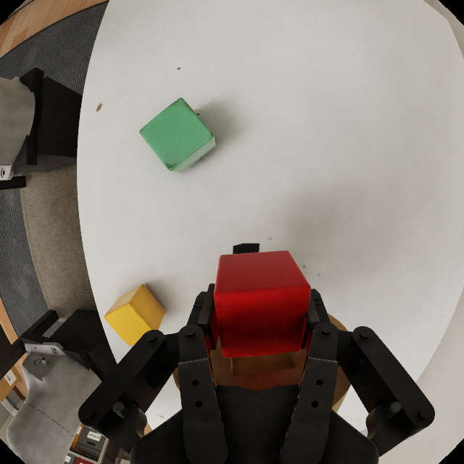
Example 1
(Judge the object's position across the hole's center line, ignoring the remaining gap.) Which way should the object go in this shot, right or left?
It should go right.

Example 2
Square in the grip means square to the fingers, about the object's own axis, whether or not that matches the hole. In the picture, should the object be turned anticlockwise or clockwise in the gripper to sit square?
clockwise

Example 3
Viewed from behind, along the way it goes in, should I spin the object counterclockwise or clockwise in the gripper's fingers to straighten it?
clockwise

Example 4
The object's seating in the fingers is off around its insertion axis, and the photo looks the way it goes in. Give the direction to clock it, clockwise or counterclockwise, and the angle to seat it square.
clockwise, 5°

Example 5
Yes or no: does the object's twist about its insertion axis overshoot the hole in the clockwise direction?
Yes

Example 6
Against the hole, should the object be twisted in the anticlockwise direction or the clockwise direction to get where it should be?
anticlockwise

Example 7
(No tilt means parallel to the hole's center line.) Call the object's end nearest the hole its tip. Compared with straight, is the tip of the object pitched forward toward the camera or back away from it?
The tip is pitched back away from the camera.
